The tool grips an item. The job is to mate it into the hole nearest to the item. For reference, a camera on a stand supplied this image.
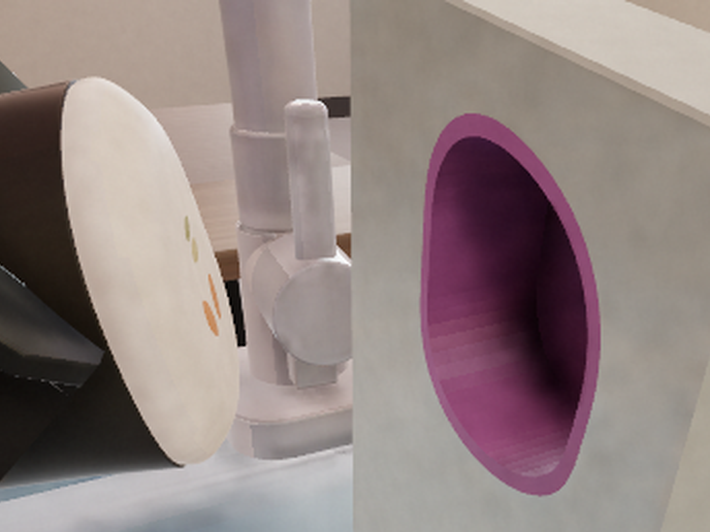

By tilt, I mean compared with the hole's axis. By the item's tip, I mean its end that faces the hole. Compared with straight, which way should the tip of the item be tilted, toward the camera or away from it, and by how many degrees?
Away from the camera, 24°
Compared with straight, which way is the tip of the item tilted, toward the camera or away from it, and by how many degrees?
Toward the camera, 24°
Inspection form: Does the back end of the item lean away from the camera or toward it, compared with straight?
The back end leans 24° away from the camera.
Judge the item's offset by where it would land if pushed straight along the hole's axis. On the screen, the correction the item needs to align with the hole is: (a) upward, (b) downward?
(b) downward
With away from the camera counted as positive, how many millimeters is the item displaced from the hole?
-4 mm
